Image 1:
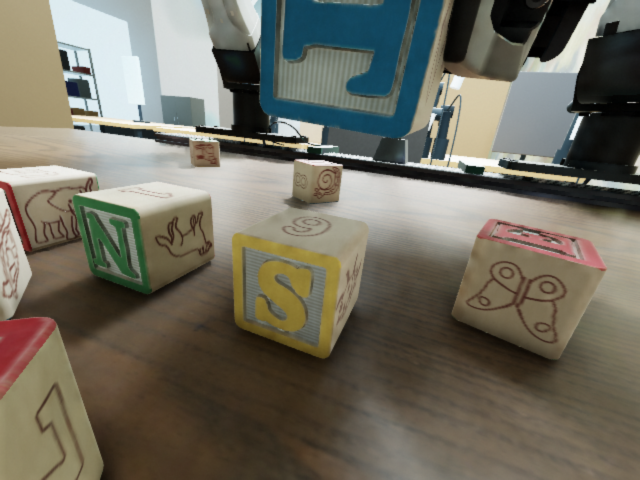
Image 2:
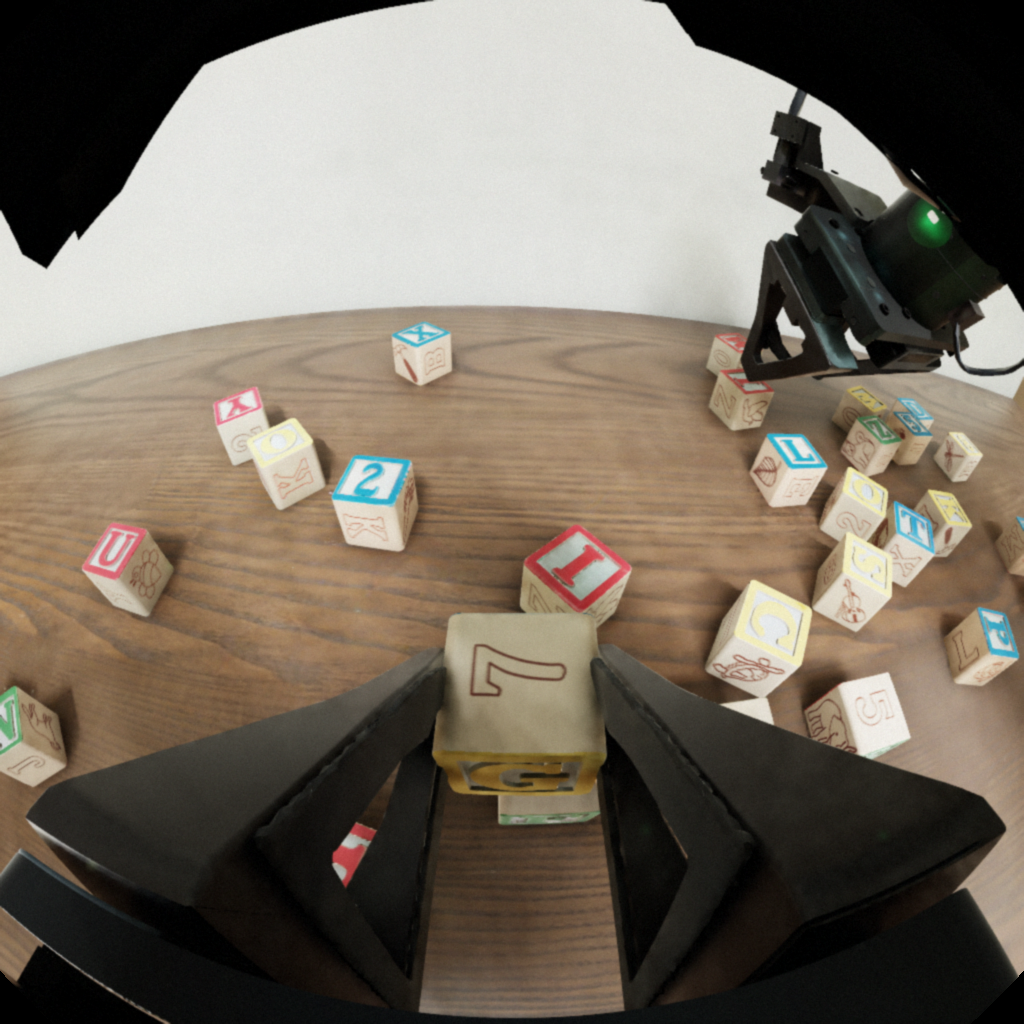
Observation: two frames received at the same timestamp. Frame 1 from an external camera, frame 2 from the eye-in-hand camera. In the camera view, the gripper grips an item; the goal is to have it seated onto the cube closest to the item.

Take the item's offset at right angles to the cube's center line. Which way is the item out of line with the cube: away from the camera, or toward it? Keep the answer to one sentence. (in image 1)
It is out of line toward the camera.
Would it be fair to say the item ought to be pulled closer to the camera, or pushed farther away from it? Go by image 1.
pushed
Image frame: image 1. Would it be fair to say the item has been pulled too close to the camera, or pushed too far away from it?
pulled
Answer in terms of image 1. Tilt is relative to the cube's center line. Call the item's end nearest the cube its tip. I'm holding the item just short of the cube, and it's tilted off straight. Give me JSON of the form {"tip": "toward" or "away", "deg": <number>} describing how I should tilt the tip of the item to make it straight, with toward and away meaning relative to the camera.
{"tip": "toward", "deg": 6}
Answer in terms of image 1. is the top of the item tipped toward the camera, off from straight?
yes
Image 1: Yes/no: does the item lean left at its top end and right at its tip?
no
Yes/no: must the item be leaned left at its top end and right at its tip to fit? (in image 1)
yes
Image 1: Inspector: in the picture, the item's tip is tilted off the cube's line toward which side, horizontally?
Left
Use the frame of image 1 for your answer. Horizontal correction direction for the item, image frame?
left
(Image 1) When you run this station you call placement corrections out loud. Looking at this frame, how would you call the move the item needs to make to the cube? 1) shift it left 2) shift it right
1
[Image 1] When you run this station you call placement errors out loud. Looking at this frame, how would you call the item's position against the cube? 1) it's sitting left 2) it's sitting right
2
